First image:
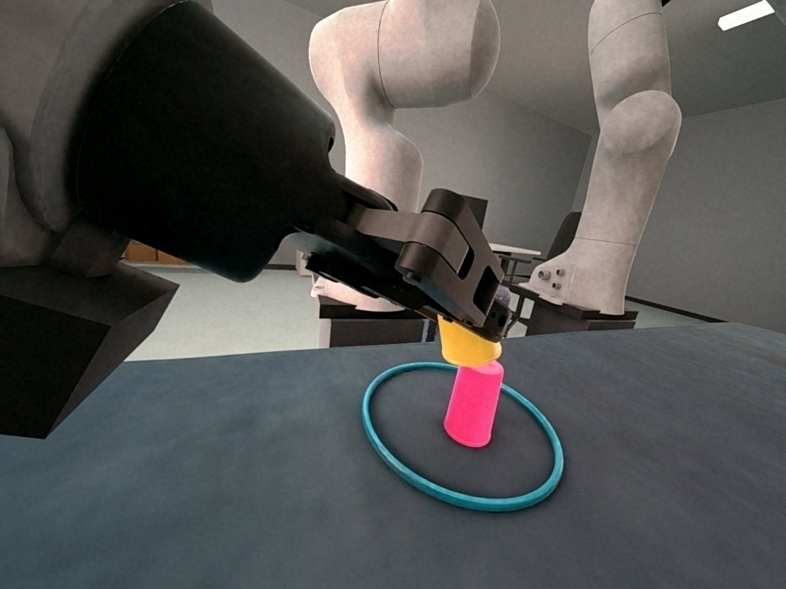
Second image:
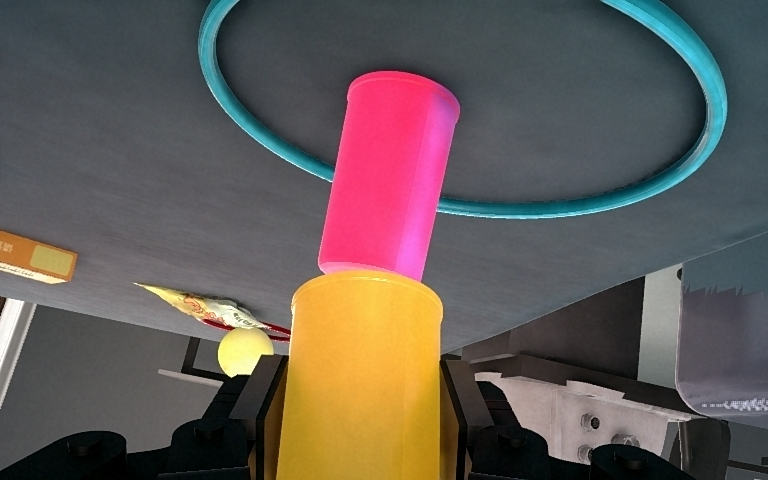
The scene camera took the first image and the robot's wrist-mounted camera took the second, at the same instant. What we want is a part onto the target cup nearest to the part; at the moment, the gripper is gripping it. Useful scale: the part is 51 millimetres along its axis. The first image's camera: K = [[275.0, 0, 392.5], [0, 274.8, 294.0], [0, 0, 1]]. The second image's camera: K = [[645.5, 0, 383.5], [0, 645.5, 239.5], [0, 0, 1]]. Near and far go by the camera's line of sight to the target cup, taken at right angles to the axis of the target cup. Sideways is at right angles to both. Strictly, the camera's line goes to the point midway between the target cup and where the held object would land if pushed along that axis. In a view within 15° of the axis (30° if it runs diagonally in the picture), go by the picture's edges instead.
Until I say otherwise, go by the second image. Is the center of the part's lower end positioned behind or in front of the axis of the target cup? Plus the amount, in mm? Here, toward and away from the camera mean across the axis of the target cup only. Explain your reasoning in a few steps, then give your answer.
The second image: leading end at (367, 308), target cup at (367, 279)
The first image: leading end at (471, 350), target cup at (482, 362)
Let g be the gap along the axis, d the offset away from the second image's camera, and s the offset to the right in the second image
s ≈ 1.4 mm
In the second image it looks 6.9 mm out along the axis: 0.98 g + 0.22 d = 6.9
In the first image it looks -8.5 mm across the axis (right is positive): 0.63 d - 0.77 s = -8.5
Solving: g = 9.7 mm, d = -11.8 mm
So: 11.8 mm in front
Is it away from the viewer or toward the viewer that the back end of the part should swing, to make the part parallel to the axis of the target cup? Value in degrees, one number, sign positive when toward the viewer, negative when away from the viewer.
-18
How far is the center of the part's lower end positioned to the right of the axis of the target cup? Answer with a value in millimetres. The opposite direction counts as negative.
+1.4
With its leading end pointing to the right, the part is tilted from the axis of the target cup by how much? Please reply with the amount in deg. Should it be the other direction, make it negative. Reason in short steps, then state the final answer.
Leading end at (367, 308)
30 mm back along its center line: (360, 428)
If it were straight, that would be at (342, 432)
The difference has a component of 16.4 px to the right
At about 4.37 px/mm, that's 16.4 / 4.37 = 3.8 mm
Its back end leans asin(3.8 / 30) = 7° that way, so its leading end points to the left
So: -7
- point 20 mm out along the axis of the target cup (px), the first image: (488, 335)
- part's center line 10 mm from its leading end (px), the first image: (469, 337)
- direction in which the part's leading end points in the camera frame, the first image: [0.20, 0.94, 0.28]
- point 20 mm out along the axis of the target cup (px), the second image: (352, 353)
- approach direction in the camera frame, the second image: [0.19, -0.94, 0.28]
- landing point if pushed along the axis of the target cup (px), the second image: (375, 270)
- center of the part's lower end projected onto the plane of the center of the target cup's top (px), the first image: (468, 363)
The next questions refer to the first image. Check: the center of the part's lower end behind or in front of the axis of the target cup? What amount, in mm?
8.0 mm in front
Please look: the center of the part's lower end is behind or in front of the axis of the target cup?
in front
